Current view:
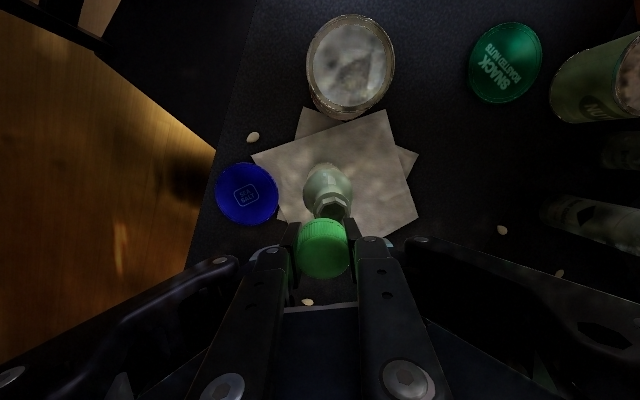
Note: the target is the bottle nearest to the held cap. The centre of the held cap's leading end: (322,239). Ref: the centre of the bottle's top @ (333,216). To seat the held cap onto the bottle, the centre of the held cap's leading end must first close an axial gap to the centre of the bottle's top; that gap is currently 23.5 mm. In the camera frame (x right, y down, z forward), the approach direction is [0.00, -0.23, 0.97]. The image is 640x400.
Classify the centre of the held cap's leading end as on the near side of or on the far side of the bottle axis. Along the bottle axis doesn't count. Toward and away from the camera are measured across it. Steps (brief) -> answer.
Leading end at (322,239), bottle at (333,216)
Gap along the axis ≈ 23.5 mm
Pushed straight on, it lands at (322,224)
Its miss has a component of 6.6 px to the far side
Scale that way ≈ 1.52 px/mm
Offset = 6.6 / 1.52 = 4.3 mm
Answer: far side
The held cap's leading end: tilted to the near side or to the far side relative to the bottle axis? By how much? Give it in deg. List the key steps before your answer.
If it were straight, the held cap would be seen about 24° from end-on
It's seen about 33° from end-on
Its rear end leans 33 - 24 = 9° to the far side, so its leading end points to the near side
Answer: 9° to the near side
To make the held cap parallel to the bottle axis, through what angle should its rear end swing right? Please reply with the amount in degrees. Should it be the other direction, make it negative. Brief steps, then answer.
Leading end at (322,239)
10 mm back along its center line: (323,251)
If it were straight, that would be at (323,248)
The difference has a component of 0.0 px right
At about 2.07 px/mm, that's 0.0 / 2.07 = 0.0 mm
Its rear end leans asin(0.0 / 10) = 0° that way
Answer: 0
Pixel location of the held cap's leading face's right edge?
(347,237)
